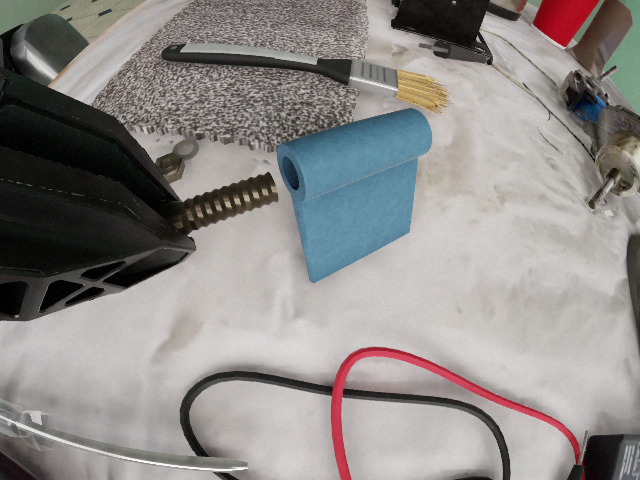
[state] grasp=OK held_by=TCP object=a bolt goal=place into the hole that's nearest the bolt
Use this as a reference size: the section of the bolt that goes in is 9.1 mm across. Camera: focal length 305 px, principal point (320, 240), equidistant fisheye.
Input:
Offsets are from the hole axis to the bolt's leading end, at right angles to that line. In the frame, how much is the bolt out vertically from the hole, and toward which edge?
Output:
2 mm, toward the bottom edge
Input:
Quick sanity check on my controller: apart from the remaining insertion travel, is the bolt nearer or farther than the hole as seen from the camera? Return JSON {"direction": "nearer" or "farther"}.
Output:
{"direction": "nearer"}
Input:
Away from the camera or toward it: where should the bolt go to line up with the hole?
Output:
Away from it
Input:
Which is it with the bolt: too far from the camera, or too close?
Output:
Too close to the camera, 5 mm.
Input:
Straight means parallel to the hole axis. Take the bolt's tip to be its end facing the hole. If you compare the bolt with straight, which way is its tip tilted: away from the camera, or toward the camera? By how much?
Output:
Toward the camera, 3 degrees
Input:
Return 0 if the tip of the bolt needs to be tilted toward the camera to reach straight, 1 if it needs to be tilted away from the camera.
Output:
1
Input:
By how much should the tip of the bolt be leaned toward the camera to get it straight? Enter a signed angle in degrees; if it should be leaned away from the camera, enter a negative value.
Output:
-3°
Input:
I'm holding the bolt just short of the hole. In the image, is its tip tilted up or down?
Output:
Down
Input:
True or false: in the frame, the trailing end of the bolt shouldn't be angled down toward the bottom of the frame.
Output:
False
